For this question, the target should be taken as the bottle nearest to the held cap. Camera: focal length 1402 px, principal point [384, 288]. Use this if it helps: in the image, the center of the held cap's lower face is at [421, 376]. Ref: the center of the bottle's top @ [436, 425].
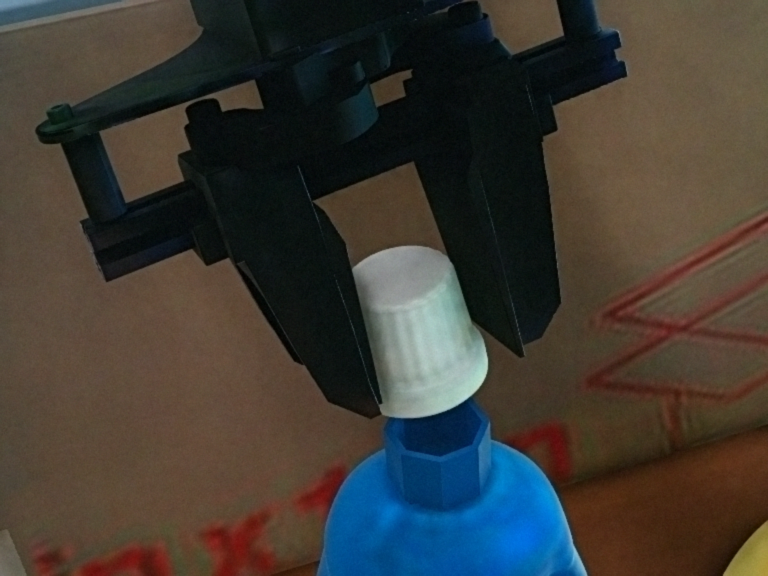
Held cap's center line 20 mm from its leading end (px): [401, 291]
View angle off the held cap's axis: 52.7 deg
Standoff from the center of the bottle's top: 11 mm
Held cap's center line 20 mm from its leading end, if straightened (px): [416, 293]

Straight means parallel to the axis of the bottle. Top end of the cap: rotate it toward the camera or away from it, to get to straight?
Toward

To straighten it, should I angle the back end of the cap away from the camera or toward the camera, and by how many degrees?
Toward the camera, 2.9 degrees

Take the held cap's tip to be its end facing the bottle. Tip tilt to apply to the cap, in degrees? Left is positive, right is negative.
+7.8°

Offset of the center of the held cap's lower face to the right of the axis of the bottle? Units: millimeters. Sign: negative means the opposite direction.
-2

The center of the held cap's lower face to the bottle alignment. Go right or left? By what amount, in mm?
Right, 2 mm

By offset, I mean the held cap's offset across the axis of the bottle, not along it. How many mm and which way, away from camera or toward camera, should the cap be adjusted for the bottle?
2 mm toward the camera.

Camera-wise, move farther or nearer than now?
Nearer
